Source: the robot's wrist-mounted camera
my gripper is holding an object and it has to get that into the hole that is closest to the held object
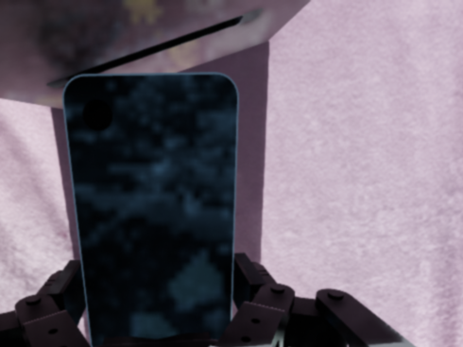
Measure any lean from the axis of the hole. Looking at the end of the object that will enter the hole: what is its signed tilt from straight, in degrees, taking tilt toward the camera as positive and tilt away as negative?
-2°
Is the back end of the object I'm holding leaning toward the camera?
Yes.
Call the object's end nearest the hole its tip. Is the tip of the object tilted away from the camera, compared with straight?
Yes
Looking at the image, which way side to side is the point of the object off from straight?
Right
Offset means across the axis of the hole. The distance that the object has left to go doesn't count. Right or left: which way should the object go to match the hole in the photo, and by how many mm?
Right, 3.4 mm
